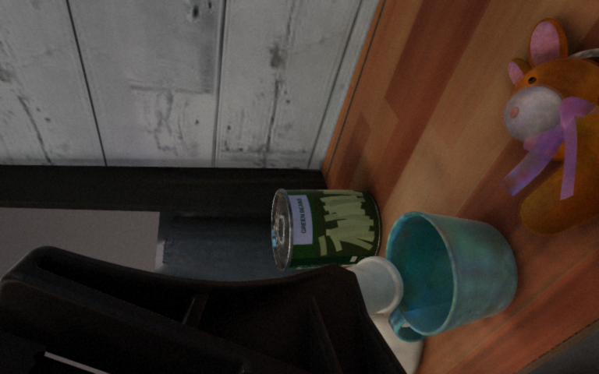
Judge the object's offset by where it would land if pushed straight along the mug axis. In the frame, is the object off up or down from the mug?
down

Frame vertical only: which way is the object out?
Toward the bottom

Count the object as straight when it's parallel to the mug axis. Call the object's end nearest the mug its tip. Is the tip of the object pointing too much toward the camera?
No

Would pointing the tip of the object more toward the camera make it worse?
No

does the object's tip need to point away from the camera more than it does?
no

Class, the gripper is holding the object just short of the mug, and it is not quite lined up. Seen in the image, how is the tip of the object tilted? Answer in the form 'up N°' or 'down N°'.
up 9°

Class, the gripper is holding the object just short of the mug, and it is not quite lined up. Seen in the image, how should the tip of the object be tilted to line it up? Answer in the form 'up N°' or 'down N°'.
down 9°

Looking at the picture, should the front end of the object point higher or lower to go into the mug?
lower

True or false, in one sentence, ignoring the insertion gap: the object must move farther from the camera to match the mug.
False, it must not move farther from the camera.

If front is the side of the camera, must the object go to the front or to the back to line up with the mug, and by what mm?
To the front, 23.6 mm.

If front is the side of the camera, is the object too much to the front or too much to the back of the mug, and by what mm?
Too much to the back, 23.6 mm.
